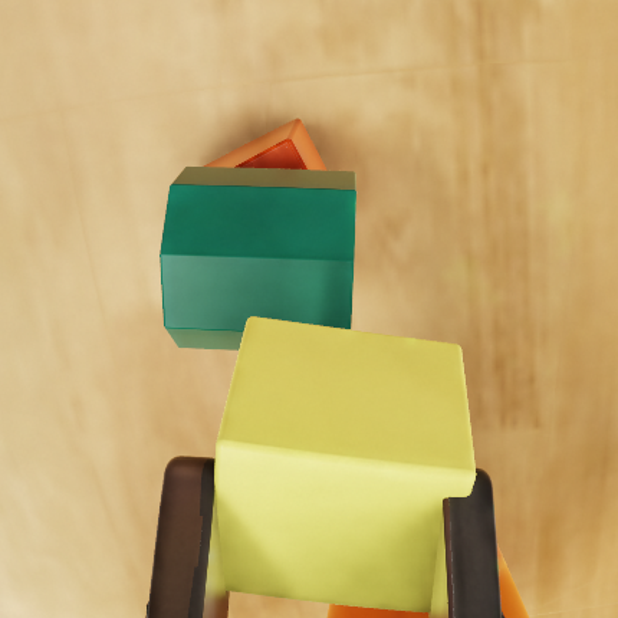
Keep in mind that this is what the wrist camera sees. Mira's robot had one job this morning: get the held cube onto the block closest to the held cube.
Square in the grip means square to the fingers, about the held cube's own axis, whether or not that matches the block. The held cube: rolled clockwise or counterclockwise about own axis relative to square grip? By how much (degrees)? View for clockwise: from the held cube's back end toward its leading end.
Clockwise, 7 degrees

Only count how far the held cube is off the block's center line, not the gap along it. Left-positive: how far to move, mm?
18.2 mm

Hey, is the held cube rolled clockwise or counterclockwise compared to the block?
Clockwise

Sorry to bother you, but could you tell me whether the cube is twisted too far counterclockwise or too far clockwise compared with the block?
Clockwise

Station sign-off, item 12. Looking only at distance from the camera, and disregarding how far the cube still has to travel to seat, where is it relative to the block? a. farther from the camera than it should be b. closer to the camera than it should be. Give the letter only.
a

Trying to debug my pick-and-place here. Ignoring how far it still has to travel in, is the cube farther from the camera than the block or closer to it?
Farther

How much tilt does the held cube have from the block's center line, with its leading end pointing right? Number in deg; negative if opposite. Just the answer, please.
0

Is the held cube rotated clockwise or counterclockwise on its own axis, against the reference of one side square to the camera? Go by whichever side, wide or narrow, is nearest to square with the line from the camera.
Clockwise

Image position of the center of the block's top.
x=255, y=296

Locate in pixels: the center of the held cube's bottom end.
x=342, y=407

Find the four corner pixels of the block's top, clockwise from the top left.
x=159, y=251, x=355, y=259, x=351, y=339, x=163, y=330

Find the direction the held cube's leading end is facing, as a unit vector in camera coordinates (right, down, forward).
[-0.02, -0.43, 0.90]

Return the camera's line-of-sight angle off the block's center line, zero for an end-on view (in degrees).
24 degrees

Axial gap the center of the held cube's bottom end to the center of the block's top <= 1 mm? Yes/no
No

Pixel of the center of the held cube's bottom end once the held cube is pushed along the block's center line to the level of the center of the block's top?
x=344, y=332

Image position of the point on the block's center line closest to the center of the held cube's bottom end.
x=236, y=365
